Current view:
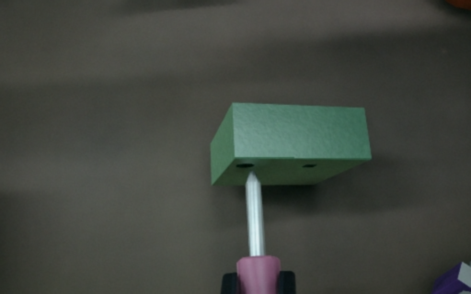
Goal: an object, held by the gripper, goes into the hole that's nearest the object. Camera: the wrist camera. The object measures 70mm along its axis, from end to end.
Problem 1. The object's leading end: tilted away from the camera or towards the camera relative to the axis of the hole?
away

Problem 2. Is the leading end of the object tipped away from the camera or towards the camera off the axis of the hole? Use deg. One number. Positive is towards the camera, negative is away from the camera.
-10
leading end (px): (252, 170)
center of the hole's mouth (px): (244, 165)
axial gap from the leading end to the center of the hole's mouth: 1.6 mm
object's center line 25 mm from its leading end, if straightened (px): (255, 222)
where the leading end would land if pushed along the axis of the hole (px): (251, 167)
